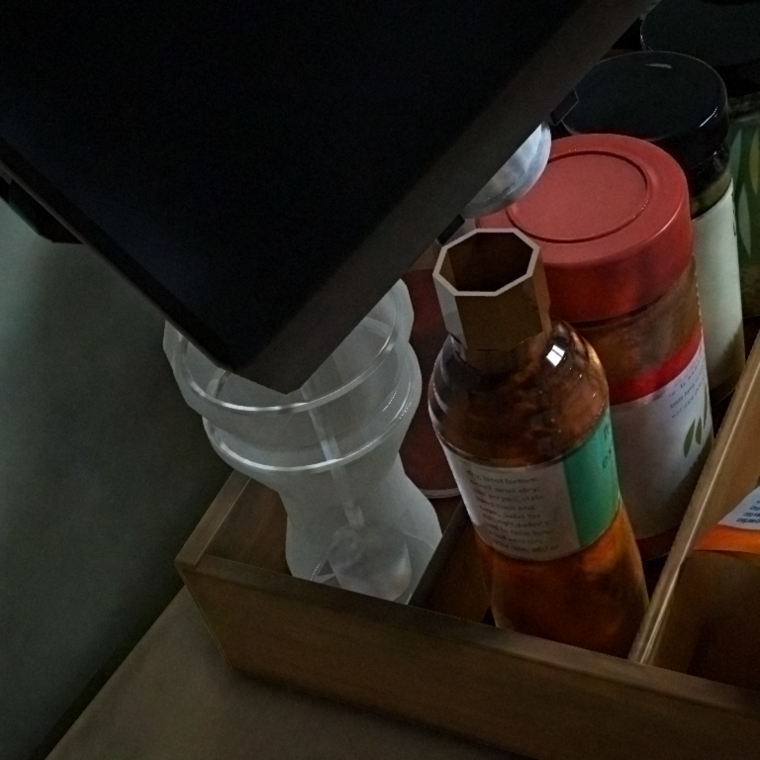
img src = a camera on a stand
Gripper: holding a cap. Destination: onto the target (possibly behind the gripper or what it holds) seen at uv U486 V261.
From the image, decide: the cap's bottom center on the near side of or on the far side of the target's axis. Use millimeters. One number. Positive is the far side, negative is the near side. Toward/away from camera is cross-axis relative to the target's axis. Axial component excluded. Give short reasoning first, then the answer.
Bottom at [482, 157], target at [486, 261]
Gap along the axis ≈ 30.0 mm
Pushed straight on, it lands at [506, 267]
Its miss has a component of 10.6 px to the near side
Scale that way ≈ 2.91 px/mm
Offset = 10.6 / 2.91 = 3.6 mm
=> -3.6

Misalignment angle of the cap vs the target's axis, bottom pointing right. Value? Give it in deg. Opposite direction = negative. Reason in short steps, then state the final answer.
Bottom at [482, 157]
10 mm back along its center line: [464, 129]
If it were straight, that would be at [474, 116]
The difference has a component of 12.3 px left
At about 5.04 px/mm, that's 12.3 / 5.04 = 2.4 mm
Its rear end leans asin(2.4 / 10) = 14° that way, so its bottom points right
=> 14

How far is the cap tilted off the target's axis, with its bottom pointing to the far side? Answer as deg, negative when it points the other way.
16

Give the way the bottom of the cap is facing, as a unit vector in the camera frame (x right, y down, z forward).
[0.42, 0.42, 0.80]
